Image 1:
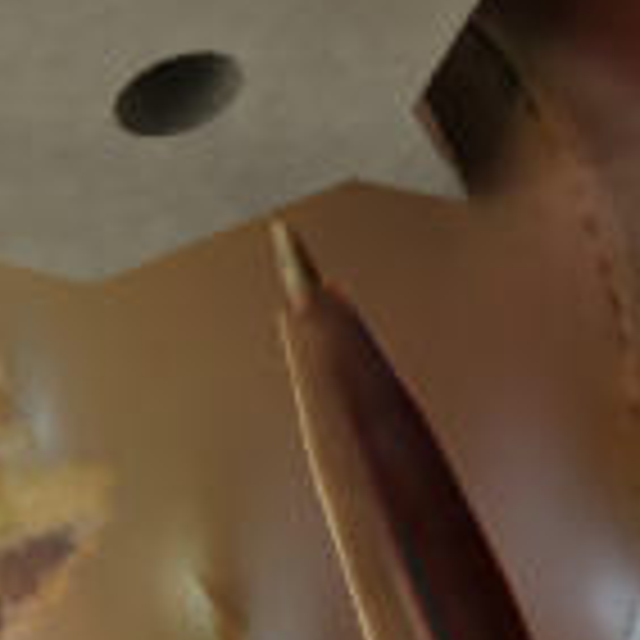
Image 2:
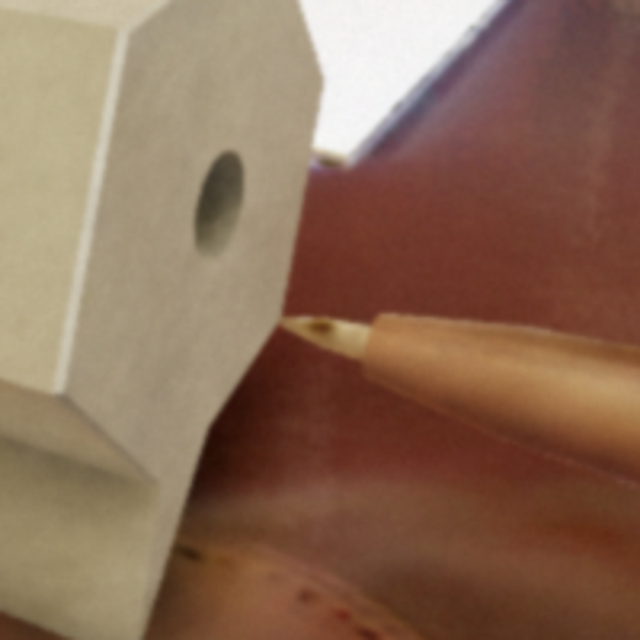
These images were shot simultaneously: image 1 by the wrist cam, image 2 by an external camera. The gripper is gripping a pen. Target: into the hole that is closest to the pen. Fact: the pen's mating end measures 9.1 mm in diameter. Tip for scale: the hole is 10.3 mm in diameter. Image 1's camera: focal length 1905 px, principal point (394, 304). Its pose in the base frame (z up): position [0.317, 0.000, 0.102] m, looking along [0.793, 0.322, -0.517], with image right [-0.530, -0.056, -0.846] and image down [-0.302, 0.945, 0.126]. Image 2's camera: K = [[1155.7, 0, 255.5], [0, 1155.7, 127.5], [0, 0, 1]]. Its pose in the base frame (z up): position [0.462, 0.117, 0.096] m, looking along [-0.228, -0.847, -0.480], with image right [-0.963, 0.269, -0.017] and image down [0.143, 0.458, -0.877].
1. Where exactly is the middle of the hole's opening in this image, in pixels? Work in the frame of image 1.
(179, 95)
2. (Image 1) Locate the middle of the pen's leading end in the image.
(275, 211)
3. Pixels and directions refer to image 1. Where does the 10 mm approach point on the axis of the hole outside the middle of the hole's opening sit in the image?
(224, 204)
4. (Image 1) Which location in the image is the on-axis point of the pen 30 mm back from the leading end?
(419, 562)
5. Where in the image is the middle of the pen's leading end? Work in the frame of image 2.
(281, 321)
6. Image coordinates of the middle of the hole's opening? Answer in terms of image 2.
(220, 205)
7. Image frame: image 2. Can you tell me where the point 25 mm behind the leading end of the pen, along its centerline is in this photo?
(575, 398)
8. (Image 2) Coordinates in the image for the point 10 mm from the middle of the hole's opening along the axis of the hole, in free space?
(325, 229)
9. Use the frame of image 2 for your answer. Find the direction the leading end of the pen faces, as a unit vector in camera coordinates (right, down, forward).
[-0.91, -0.18, 0.38]
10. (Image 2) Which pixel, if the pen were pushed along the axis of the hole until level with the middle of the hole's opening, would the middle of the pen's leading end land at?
(198, 299)
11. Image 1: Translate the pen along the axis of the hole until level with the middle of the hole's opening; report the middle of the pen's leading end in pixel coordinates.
(240, 128)
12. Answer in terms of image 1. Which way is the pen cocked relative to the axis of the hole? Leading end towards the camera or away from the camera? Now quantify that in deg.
0 deg
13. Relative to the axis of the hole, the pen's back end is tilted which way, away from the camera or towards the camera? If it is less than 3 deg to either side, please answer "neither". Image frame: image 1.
neither
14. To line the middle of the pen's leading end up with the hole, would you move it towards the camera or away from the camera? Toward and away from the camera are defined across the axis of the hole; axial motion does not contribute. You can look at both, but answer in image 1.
towards
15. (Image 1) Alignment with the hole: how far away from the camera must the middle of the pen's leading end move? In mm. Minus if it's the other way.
-7.8
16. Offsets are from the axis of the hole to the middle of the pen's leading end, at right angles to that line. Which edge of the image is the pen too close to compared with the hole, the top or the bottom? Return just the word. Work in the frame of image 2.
bottom
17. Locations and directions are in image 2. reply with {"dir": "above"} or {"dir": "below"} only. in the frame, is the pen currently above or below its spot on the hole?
{"dir": "below"}
